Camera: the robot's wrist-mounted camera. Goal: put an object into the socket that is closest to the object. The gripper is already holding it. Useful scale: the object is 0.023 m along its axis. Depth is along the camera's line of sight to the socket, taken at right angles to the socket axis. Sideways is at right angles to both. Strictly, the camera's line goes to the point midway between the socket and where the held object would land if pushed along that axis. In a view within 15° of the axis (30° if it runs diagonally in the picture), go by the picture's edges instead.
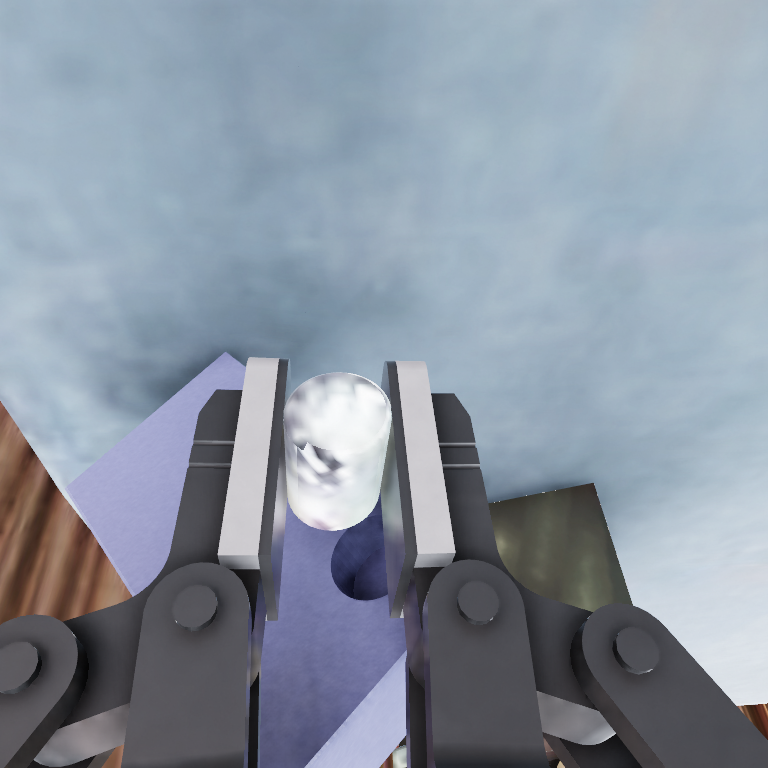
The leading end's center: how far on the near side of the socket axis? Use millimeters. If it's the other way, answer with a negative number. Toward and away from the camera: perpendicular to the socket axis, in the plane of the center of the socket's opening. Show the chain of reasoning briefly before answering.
Leading end at (334, 489), socket at (372, 555)
Gap along the axis ≈ 22.1 mm
Pushed straight in, it lands at (372, 542)
Its miss has a component of 10.6 px to the far side
Scale that way ≈ 4.24 px/mm
Offset = 10.6 / 4.24 = 2.5 mm
=> -2.5

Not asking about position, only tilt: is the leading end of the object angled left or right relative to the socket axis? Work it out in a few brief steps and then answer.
Leading end at (334, 489)
20 mm back along its center line: (338, 422)
If it were straight, that would be at (288, 426)
The difference has a component of 41.8 px right
At about 6.41 px/mm, that's 41.8 / 6.41 = 6.5 mm
Its back end leans asin(6.5 / 20) = 19° that way, so its leading end points left
=> Left

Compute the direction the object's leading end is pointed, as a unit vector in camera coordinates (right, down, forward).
[-0.10, 0.65, 0.75]

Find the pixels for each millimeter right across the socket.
5.0
